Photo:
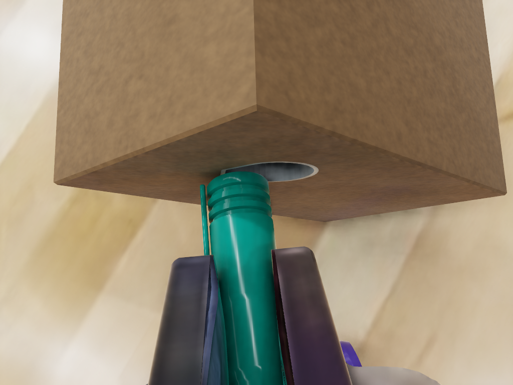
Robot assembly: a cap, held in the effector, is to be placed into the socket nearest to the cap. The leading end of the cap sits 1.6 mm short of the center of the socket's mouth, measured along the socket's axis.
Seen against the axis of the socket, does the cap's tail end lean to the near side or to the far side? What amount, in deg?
12.8 degrees to the near side
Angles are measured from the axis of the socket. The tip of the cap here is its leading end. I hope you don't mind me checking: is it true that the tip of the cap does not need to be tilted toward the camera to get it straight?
No
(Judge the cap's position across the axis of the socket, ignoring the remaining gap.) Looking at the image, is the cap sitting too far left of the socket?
Yes
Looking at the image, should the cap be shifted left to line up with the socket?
No
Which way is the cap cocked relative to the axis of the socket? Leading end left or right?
left
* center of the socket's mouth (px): (269, 172)
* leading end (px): (233, 184)
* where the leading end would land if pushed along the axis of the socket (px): (233, 176)
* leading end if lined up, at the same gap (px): (269, 180)
